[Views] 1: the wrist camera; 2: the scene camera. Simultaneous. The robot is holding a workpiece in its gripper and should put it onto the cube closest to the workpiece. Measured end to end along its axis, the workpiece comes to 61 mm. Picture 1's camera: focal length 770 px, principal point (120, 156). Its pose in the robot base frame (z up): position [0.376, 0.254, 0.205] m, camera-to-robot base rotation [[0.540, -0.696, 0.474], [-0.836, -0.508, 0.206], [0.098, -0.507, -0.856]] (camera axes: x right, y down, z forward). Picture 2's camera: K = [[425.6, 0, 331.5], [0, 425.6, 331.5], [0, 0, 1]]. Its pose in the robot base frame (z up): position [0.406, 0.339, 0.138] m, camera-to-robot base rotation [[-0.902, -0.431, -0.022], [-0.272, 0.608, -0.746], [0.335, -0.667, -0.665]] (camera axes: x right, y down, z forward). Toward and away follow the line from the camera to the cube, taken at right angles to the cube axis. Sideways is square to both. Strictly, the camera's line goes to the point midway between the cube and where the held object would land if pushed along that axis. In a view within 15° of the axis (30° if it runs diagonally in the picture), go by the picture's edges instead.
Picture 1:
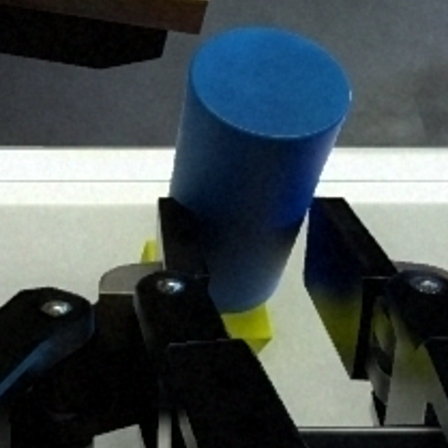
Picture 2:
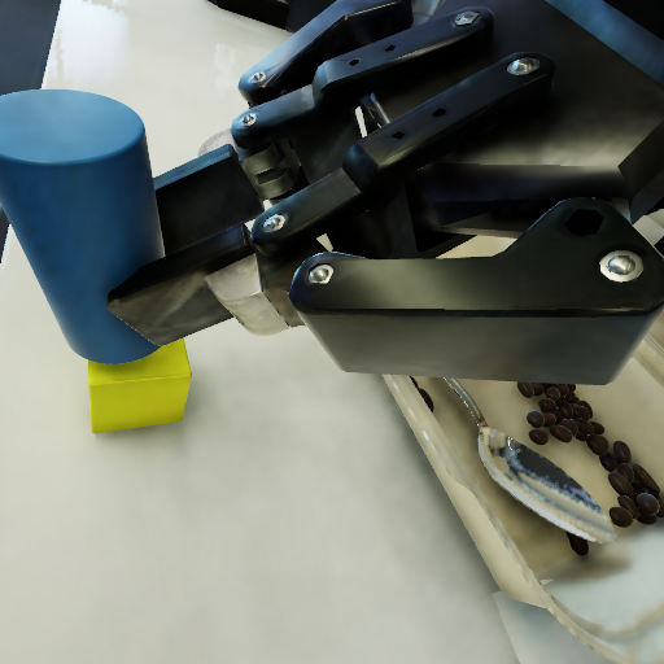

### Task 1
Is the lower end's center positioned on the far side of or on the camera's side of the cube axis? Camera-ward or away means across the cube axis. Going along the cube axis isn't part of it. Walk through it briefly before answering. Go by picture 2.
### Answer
Picture 2: lower end at (121, 324), cube at (138, 342)
Picture 1: lower end at (219, 260), cube at (208, 287)
Let g be the gap along the axis, d the offset away from picture 2's camera, and s the offset to the right in picture 2
s ≈ -4.7 mm
In picture 2 it looks 5.3 mm out along the axis: 0.65 g + 0.76 d + 0.02 s = 5.3
In picture 1 it looks -0.7 mm across the axis (right is positive): 0.86 d + 0.5 s = -0.7
Solving: g = 6.1 mm, d = 1.9 mm
Final answer: far side
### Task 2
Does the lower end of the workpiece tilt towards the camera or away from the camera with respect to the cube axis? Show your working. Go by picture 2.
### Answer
If it were straight, the workpiece would be seen about 43° from end-on
It's seen about 42° from end-on
Its tail end leans 43 - 42 = 1° towards the camera, so its lower end points away from the camera
Final answer: away
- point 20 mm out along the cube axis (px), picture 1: (225, 255)
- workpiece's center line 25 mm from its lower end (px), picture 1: (238, 197)
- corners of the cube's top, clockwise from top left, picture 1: (144, 239), (252, 231), (275, 338), (160, 348)
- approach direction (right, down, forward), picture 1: [-0.10, 0.51, 0.86]
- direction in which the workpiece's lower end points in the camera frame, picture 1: [-0.07, 0.65, 0.76]
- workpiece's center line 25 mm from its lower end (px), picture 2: (103, 260)
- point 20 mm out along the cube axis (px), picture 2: (140, 296)
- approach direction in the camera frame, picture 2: [-0.33, 0.67, 0.67]
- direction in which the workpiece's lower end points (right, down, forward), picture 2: [-0.18, 0.64, 0.75]
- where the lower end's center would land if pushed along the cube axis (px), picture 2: (121, 337)
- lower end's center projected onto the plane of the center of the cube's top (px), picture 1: (214, 269)
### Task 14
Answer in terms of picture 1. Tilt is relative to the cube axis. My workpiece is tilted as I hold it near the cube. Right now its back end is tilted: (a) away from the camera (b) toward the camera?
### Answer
a
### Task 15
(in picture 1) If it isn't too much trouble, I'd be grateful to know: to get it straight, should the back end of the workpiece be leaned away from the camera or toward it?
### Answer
Toward
